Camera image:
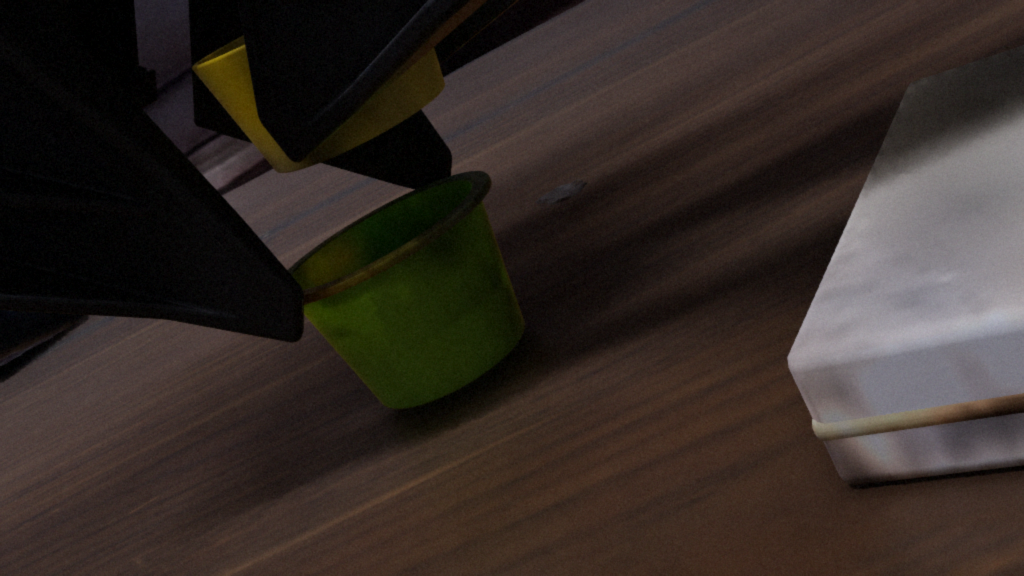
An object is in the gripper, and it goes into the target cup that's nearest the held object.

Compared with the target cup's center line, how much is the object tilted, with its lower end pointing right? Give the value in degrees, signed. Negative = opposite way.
-1.5
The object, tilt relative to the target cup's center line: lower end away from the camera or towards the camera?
Away
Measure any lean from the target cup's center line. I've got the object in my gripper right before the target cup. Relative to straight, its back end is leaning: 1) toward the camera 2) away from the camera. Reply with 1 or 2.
1
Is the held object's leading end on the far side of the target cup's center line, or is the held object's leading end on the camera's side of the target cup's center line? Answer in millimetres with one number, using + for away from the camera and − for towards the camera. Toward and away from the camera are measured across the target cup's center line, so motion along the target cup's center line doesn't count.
3.0
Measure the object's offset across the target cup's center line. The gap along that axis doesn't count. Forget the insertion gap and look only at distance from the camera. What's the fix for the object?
Move it toward the camera.
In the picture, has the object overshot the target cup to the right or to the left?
It has overshot to the right.
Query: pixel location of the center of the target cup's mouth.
(378, 232)
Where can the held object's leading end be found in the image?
(360, 126)
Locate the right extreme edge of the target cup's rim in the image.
(469, 181)
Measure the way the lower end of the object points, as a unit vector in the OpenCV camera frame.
[0.43, 0.84, 0.34]
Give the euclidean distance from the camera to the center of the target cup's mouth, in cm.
25.3 cm
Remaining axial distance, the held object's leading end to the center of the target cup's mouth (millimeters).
22.3 mm
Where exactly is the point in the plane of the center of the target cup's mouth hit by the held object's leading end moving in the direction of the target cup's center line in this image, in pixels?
(409, 212)
